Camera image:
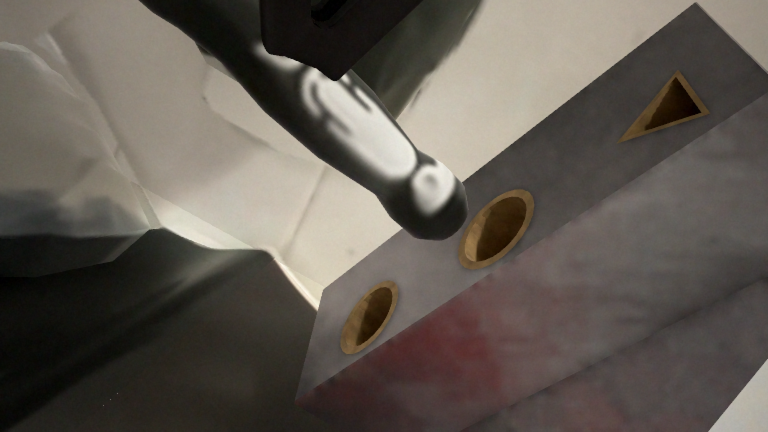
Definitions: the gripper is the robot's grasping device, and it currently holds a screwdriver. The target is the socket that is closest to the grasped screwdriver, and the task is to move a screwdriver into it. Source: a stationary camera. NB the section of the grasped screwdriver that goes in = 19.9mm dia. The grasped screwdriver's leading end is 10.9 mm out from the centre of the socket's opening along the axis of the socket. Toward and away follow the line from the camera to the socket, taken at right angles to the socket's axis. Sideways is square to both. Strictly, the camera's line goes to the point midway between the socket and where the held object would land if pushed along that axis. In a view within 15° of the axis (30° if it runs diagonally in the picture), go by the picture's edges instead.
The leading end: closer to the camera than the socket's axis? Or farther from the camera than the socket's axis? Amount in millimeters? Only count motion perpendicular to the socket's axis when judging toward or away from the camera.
Farther, 3.3 mm

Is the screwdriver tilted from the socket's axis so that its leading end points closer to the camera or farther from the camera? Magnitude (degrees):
Farther, 9.0 degrees

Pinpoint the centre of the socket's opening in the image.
[494, 228]

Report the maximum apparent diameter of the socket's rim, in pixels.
81 px

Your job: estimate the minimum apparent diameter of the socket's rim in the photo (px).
40 px

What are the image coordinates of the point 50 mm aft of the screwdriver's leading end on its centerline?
[319, 100]

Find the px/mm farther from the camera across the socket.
1.8

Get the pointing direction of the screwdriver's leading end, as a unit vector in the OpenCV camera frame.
[0.66, 0.57, 0.50]

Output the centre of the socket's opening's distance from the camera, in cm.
17.0 cm

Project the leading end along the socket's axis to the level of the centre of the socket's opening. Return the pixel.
[474, 242]

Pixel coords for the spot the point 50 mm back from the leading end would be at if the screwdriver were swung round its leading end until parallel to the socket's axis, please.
[308, 101]
